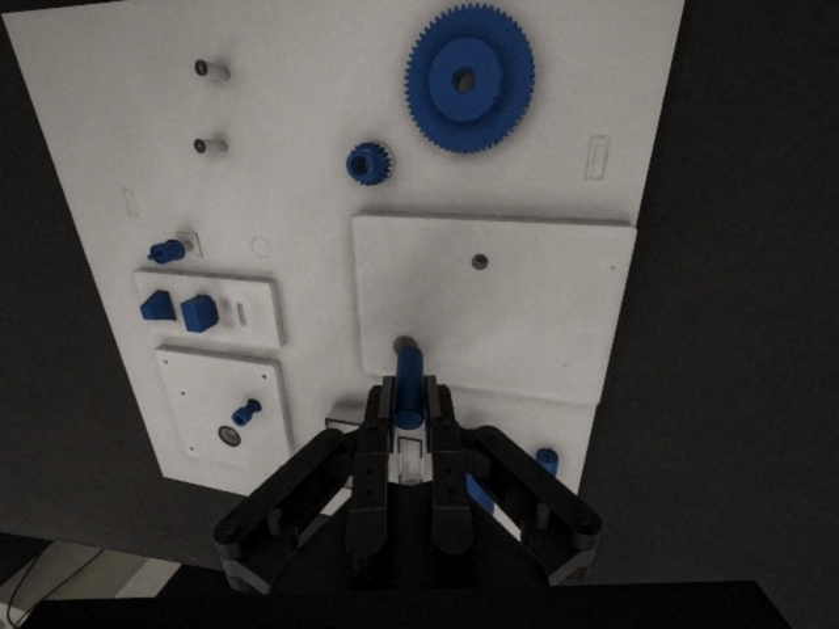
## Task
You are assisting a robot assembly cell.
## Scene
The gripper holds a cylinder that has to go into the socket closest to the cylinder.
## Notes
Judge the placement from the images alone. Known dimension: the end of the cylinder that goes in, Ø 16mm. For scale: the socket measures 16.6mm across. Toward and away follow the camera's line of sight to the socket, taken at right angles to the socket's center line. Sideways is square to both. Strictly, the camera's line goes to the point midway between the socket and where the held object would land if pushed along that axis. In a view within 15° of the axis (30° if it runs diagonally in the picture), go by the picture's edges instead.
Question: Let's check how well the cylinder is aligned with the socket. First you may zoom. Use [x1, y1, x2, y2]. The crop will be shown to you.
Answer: [330, 310, 470, 450]
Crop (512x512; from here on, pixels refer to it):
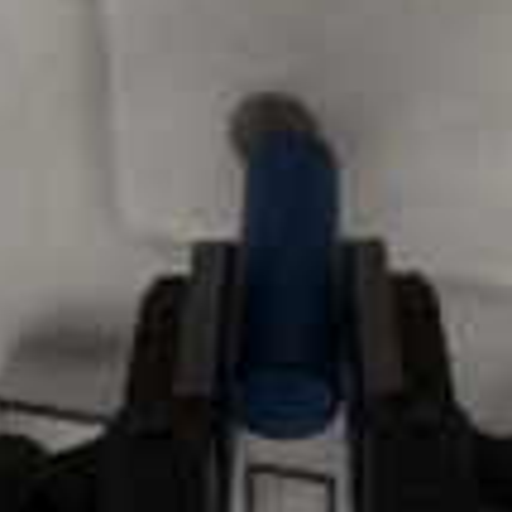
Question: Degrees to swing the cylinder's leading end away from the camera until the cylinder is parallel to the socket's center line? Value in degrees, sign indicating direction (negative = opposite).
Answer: +3.9
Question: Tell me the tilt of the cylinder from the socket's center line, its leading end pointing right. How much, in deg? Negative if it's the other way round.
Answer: -17.9
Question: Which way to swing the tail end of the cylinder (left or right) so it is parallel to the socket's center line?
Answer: left
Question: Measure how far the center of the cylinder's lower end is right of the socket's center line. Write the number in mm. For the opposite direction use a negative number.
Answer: +5.1
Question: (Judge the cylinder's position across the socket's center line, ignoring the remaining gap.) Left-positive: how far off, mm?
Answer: -5.1 mm
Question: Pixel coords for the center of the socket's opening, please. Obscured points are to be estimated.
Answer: x=275, y=136
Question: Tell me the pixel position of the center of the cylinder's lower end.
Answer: x=291, y=167
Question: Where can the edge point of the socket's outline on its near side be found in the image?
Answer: x=295, y=100
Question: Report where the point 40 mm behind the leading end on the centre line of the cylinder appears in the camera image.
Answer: x=287, y=351
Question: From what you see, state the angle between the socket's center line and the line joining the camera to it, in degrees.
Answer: 32.4°
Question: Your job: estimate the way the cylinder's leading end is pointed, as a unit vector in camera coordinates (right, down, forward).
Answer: [0.00, -0.57, 0.82]
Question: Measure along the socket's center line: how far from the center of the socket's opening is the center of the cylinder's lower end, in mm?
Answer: 9.4 mm
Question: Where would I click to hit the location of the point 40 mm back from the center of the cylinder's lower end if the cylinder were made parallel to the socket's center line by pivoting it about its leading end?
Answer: x=217, y=303
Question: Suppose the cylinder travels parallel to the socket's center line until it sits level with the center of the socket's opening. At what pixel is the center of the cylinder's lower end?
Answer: x=306, y=141
